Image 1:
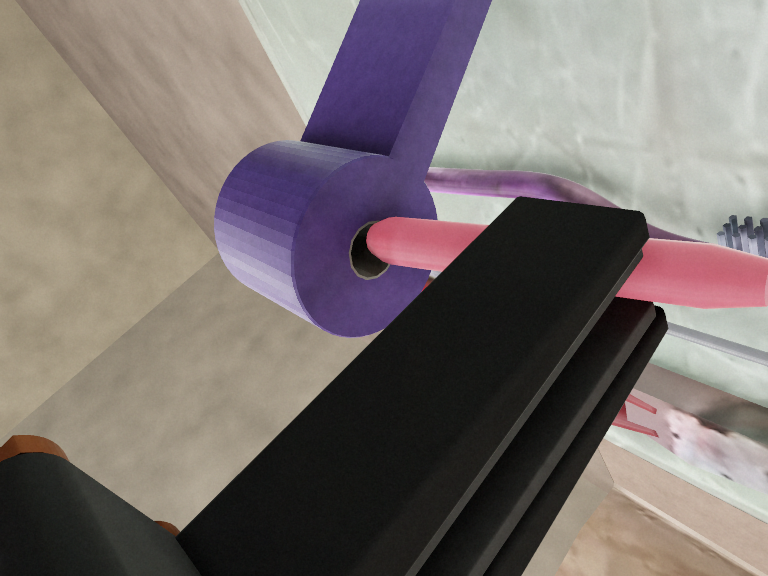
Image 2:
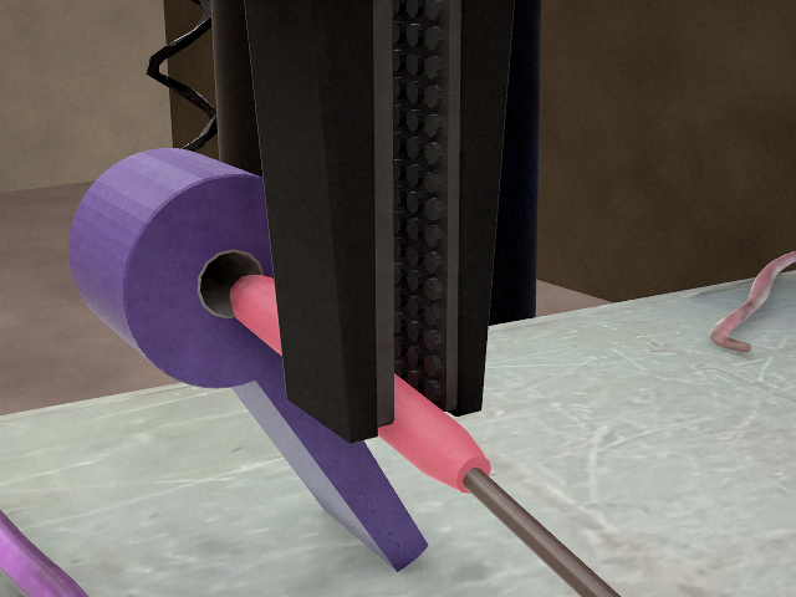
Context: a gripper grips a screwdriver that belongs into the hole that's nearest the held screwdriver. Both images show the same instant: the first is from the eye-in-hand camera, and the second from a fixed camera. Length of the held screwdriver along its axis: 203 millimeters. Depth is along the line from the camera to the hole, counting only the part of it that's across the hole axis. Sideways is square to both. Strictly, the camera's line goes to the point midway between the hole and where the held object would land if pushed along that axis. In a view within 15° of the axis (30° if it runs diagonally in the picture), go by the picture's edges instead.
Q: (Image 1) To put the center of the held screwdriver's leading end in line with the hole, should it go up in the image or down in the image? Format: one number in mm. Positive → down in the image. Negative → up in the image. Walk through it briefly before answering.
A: Leading end at (377, 238), hole at (373, 250)
Gap along the axis ≈ 1.4 mm
Pushed straight in, it lands at (373, 237)
Its miss has a component of 12.6 px up in the image
Scale that way ≈ 4.61 px/mm
Offset = 12.6 / 4.61 = 2.7 mm
Final answer: +2.7
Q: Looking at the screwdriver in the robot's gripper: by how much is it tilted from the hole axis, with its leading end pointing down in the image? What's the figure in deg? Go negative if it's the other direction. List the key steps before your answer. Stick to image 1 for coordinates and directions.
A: Leading end at (377, 238)
50 mm back along its center line: (604, 268)
If it were straight, that would be at (584, 307)
The difference has a component of 44.4 px up in the image
At about 6.53 px/mm, that's 44.4 / 6.53 = 6.8 mm
Its back end leans asin(6.8 / 50) = 8° that way, so its leading end points down in the image
Final answer: +8
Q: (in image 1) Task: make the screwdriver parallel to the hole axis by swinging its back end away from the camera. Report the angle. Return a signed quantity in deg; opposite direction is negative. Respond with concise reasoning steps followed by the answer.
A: If it were straight, the screwdriver would be seen about 42° from end-on
It's seen about 45° from end-on
Its back end leans 45 - 42 = 3° away from the camera, so its leading end points toward the camera
Final answer: -3
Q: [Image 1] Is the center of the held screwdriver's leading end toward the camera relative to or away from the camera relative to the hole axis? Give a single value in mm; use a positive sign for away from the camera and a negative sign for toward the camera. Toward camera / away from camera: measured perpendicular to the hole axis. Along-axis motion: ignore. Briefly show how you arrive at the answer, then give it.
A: Image 1: leading end at (377, 238), hole at (373, 250)
Image 2: leading end at (247, 292), hole at (231, 283)
Let g be the gap along the axis, d the offset away from image 1's camera, and s the offset downward in image 1
s ≈ -2.7 mm
In image 1 it looks 0.1 mm out along the axis: 0.66 g + 0.75 d + 0.01 s = 0.1
In image 2 it looks -0.1 mm across the axis (down is positive): 0.94 d - 0.33 s = -0.1
Solving: g = 1.4 mm, d = -1.1 mm
Final answer: -1.1
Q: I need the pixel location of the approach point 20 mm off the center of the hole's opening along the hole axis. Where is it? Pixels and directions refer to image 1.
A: (437, 273)
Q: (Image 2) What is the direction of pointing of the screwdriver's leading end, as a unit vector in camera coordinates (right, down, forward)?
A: [-0.52, -0.36, 0.77]
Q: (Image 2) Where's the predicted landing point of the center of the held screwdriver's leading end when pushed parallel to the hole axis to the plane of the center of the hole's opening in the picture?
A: (244, 290)
